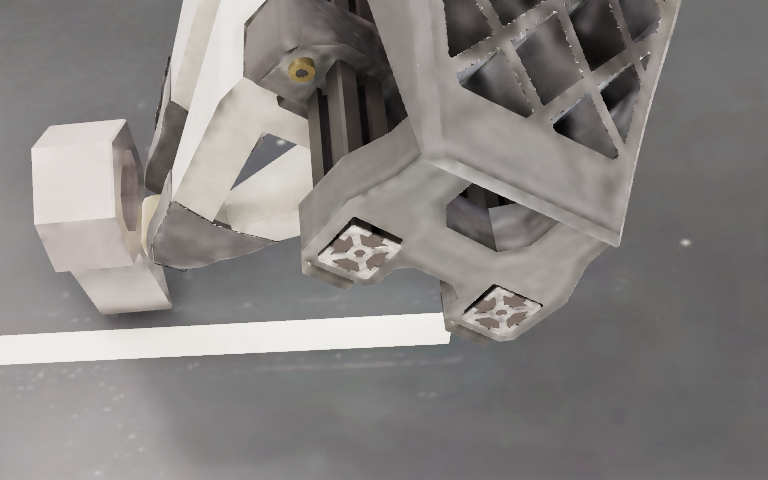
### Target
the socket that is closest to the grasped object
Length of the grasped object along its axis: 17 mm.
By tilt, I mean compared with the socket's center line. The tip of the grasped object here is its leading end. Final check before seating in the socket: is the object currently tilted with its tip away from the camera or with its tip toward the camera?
It is tilted with its tip 3° toward the camera.

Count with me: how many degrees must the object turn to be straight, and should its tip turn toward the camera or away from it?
3 degrees, away from the camera.

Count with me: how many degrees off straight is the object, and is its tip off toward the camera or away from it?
3 degrees, toward the camera.

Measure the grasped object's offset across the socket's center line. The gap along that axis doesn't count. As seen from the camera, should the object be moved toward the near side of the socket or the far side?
near

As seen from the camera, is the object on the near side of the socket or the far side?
far

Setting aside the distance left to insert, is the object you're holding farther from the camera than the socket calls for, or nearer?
Farther

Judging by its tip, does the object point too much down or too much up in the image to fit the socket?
down

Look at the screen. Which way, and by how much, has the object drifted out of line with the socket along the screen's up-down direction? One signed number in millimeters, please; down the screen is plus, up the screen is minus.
+8 mm

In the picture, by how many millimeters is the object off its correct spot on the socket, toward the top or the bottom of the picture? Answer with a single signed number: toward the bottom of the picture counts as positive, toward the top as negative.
+8 mm
